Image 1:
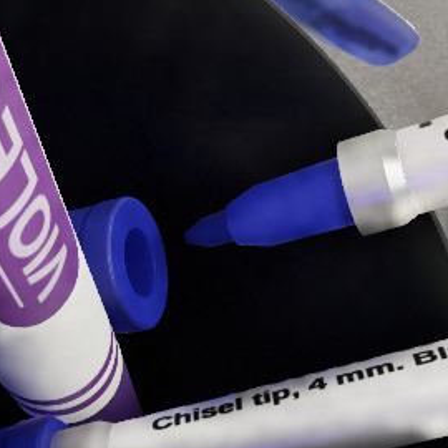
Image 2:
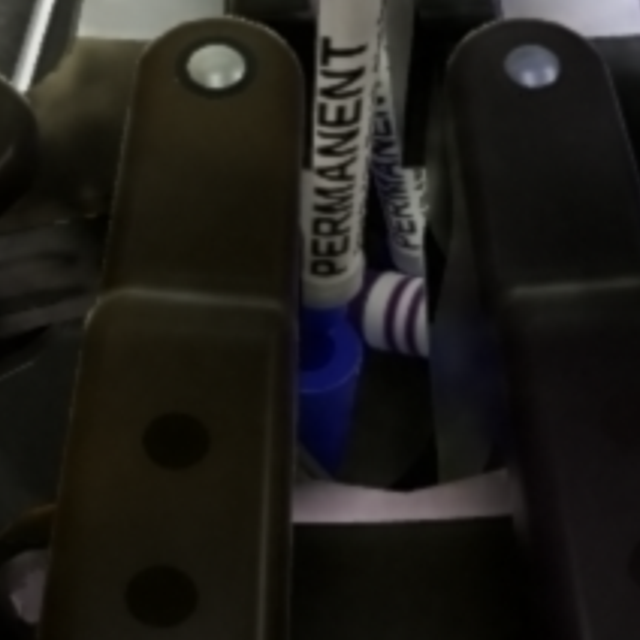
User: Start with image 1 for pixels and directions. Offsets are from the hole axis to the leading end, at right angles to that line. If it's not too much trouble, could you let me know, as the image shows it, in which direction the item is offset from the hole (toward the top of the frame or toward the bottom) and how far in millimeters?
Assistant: Toward the top of the frame, 2 mm
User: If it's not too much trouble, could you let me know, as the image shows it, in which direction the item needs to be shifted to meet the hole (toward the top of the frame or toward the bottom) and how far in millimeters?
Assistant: Toward the bottom of the frame, 2 mm
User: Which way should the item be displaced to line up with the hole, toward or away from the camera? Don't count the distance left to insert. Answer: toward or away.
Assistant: away
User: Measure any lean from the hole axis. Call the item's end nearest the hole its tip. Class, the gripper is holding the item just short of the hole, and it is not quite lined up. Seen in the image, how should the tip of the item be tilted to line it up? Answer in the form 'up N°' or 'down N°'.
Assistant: up 6°
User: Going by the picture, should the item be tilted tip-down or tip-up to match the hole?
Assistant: tip-up
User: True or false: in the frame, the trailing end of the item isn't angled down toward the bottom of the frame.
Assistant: True
